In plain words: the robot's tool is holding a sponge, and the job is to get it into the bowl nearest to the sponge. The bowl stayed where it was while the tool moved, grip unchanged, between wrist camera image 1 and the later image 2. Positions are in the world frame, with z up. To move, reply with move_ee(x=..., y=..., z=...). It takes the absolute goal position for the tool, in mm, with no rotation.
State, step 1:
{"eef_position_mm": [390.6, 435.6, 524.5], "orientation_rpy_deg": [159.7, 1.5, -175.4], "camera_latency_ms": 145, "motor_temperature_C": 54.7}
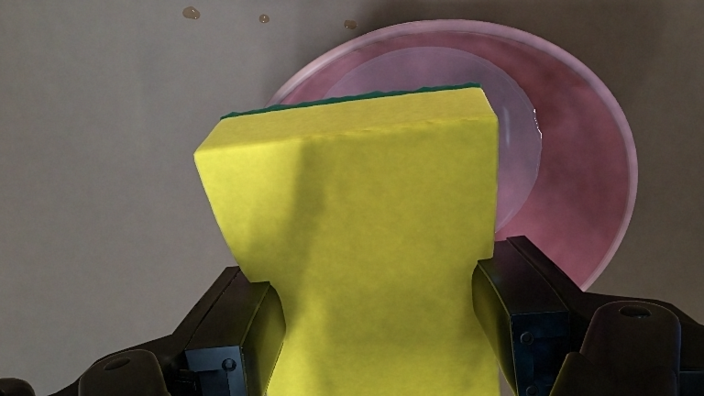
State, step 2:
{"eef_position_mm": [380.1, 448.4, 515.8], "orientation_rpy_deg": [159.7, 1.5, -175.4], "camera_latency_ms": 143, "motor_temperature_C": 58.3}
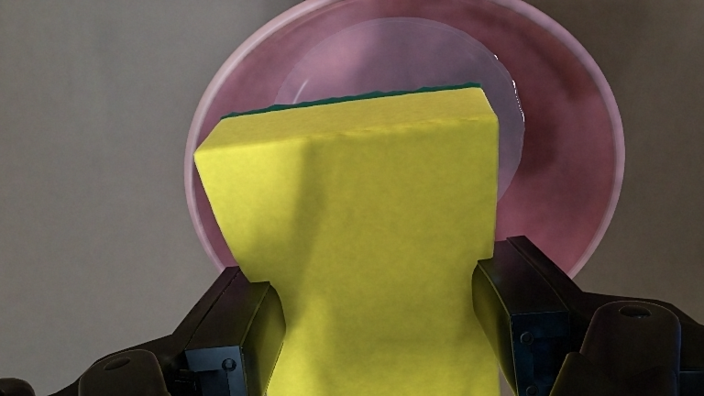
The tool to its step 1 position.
move_ee(x=390.6, y=435.6, z=524.5)
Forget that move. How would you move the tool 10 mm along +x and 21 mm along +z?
move_ee(x=390.1, y=448.4, z=536.8)
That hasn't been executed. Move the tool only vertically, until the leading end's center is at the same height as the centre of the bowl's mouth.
move_ee(x=380.1, y=448.4, z=504.6)
